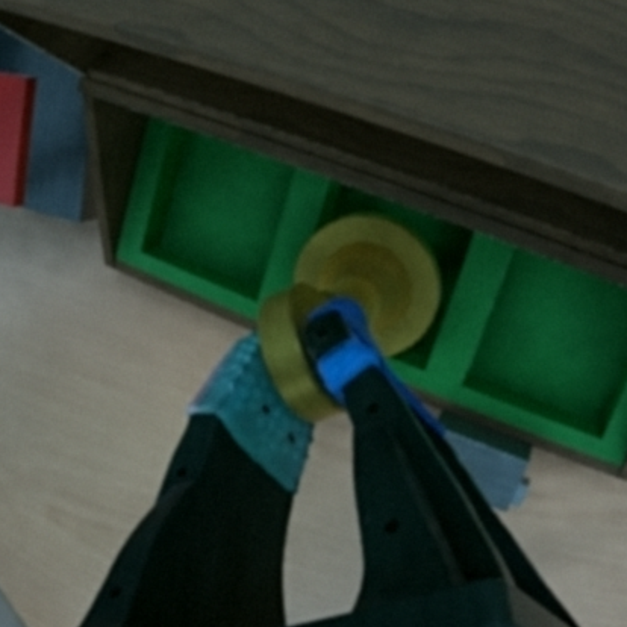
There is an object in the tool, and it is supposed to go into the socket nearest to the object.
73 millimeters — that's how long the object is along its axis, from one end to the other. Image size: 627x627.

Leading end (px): x=369, y=283
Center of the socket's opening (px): x=378, y=275
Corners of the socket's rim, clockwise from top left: x=330, y=176, x=476, y=229, x=425, y=372, x=288, y=316
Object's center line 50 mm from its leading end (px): x=321, y=339
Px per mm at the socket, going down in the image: 3.5
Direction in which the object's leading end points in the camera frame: [0.23, -0.17, 0.96]
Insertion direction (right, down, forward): [0.31, -0.12, 0.94]
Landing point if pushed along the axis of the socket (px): x=373, y=280
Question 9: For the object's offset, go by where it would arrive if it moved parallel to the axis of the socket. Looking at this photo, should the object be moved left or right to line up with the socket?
It should be moved right.
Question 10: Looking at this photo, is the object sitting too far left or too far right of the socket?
It's sitting too far left.
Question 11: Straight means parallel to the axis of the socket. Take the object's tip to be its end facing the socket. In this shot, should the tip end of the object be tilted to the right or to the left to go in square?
It should be tilted to the right.
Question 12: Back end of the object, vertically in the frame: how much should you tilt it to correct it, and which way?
3°, up
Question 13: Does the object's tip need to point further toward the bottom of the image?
Yes
